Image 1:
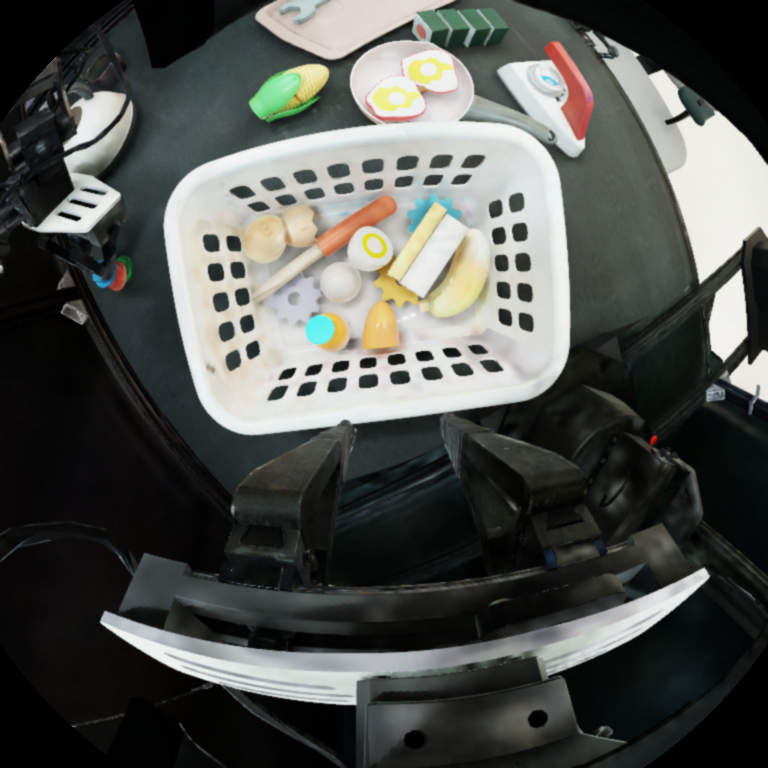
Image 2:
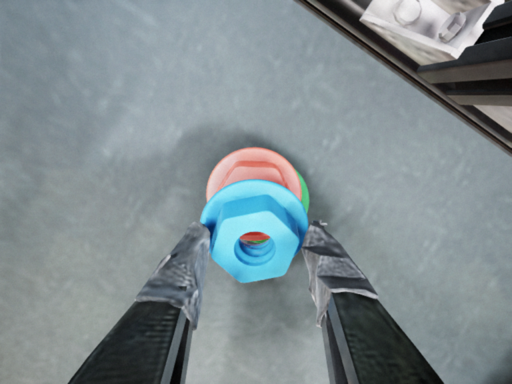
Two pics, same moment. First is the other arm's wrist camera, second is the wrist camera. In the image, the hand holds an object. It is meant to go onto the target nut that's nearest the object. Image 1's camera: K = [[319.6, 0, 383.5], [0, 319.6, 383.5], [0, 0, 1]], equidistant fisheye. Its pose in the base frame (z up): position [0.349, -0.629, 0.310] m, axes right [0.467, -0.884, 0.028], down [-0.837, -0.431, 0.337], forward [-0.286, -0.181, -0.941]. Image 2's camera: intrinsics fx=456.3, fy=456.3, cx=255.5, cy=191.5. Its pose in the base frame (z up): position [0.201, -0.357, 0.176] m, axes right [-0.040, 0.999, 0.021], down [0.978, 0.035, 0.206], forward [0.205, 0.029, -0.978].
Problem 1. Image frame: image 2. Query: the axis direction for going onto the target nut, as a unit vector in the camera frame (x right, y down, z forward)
[-0.02, -0.21, 0.98]
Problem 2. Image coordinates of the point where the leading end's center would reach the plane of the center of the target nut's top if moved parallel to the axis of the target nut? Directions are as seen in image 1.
[111, 272]
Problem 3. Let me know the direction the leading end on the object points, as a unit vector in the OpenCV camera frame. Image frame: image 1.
[-0.14, -0.09, 0.99]
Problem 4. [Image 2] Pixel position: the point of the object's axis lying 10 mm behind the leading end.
[254, 243]
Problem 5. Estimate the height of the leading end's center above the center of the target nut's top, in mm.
9
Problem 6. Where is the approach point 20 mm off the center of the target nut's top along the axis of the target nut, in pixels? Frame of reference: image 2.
[255, 217]
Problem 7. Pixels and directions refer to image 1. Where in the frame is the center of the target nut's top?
[110, 277]
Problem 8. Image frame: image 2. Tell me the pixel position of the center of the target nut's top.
[254, 201]
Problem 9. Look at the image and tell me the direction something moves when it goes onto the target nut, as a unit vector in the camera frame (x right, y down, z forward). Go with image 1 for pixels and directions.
[-0.03, -0.34, 0.94]
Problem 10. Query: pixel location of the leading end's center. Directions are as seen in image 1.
[106, 272]
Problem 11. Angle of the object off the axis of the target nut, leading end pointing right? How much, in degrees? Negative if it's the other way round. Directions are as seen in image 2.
0
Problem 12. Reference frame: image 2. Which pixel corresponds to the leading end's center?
[254, 226]
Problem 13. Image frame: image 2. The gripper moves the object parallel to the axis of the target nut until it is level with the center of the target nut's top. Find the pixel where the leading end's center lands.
[253, 218]
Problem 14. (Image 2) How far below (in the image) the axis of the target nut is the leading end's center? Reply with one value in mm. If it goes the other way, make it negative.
6
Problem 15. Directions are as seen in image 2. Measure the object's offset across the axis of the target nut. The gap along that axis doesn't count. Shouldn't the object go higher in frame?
Yes
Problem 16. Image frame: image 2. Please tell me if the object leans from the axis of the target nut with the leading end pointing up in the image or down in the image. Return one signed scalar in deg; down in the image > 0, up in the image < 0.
-16
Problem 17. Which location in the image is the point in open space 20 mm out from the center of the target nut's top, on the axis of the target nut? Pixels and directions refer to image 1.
[98, 278]
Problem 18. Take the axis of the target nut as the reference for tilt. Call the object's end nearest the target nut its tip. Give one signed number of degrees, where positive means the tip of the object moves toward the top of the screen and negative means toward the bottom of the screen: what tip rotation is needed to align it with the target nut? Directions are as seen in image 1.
15
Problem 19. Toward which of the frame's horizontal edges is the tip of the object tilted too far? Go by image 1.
Toward the bottom edge
